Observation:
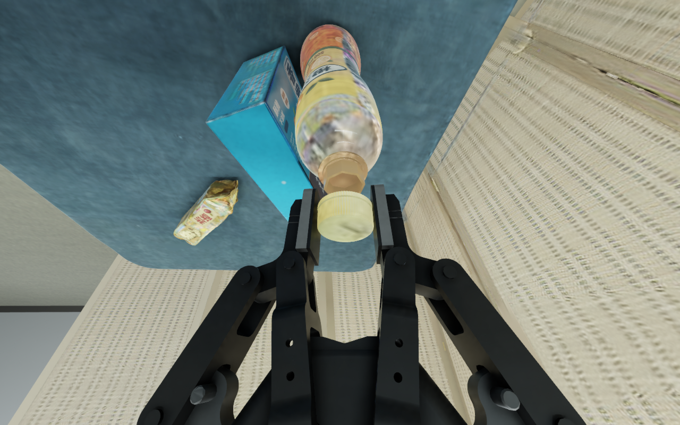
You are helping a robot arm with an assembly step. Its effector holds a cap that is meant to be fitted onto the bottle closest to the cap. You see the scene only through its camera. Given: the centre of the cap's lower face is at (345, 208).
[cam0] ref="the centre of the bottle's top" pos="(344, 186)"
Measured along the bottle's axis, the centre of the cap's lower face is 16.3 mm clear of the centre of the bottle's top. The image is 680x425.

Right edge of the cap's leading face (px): (372, 207)
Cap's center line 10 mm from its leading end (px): (345, 223)
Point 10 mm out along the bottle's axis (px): (345, 199)
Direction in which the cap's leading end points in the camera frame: [0.01, -0.83, 0.56]
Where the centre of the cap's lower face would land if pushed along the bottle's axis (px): (343, 187)
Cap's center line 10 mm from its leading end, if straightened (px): (346, 222)
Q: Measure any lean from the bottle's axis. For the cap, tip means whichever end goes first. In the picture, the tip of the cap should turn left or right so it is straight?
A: left
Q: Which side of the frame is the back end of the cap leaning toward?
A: Left
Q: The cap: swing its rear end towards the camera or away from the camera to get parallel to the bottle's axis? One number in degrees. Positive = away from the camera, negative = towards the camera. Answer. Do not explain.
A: -4
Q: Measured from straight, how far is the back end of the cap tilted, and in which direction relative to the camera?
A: 4°, away from the camera
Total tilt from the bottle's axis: 6 degrees
